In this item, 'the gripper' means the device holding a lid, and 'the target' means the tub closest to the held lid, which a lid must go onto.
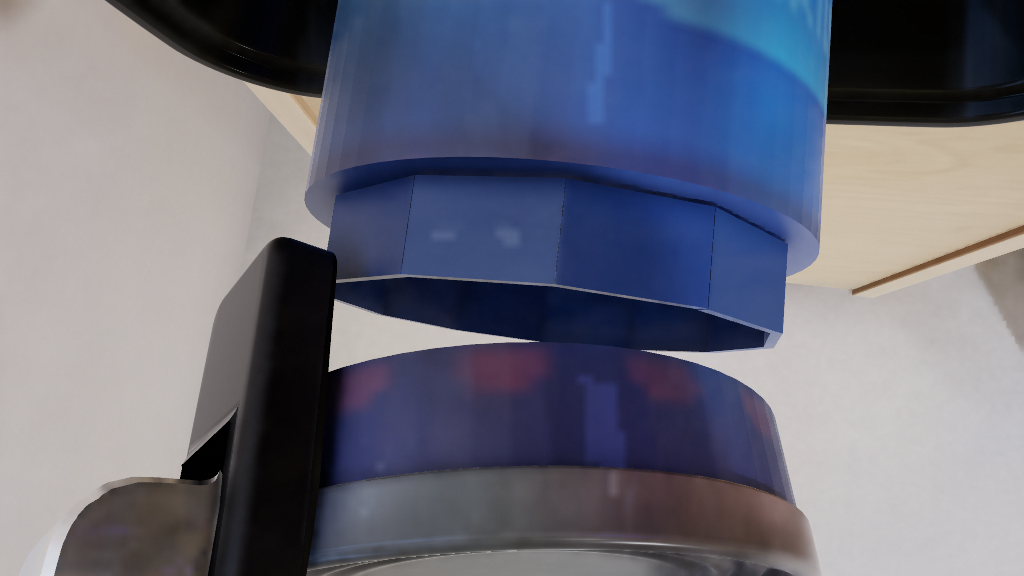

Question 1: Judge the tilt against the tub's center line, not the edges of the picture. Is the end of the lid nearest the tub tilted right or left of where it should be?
left
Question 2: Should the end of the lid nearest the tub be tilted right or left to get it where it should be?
right
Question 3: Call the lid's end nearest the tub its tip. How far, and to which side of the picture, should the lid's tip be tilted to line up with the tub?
9° to the right
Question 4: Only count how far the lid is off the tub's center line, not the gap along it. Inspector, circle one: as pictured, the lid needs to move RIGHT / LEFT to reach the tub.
Right
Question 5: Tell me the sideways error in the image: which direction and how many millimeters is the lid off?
Left, 2.7 mm
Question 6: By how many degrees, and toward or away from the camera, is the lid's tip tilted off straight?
23 degrees, away from the camera.
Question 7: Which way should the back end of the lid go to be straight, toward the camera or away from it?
Away from the camera, by 23°.
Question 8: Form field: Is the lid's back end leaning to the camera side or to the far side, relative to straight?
The back end leans 23° to the camera side.
